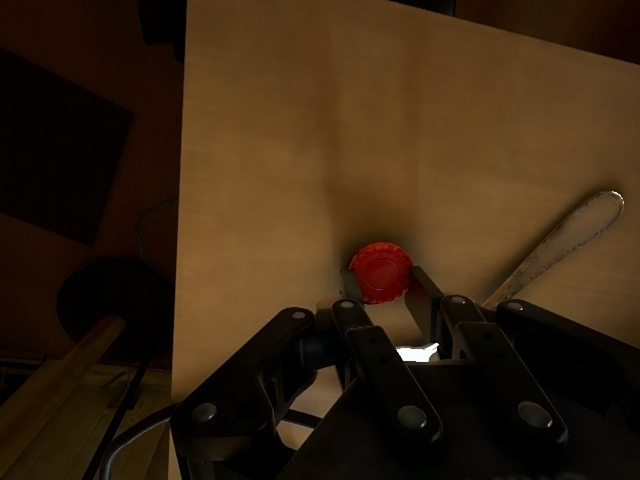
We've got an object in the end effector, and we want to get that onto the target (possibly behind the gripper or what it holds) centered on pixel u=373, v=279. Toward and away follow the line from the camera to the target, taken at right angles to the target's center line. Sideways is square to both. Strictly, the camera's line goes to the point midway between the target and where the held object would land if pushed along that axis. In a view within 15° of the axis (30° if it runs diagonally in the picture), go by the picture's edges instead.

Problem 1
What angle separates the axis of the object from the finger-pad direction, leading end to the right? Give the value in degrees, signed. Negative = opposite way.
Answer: -1
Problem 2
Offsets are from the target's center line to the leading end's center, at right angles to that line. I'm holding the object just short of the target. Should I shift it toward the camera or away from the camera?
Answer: I should shift it away from the camera.
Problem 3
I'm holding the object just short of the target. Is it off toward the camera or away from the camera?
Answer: It's off toward the camera.
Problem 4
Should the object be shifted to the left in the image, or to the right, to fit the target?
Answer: It should be shifted to the left.
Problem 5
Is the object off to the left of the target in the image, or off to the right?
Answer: It's off to the right.
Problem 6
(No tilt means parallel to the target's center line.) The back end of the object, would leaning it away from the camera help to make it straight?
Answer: Yes
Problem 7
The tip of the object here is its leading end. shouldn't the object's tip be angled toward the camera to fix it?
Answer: yes
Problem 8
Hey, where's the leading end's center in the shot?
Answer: [379, 271]
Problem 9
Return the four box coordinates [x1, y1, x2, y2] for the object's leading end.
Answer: [348, 241, 410, 299]
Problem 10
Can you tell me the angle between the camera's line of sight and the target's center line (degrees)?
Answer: 31
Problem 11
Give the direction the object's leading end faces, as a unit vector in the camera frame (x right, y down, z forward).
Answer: [-0.04, -0.32, 0.95]
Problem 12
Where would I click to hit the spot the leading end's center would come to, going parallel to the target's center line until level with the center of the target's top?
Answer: [378, 268]
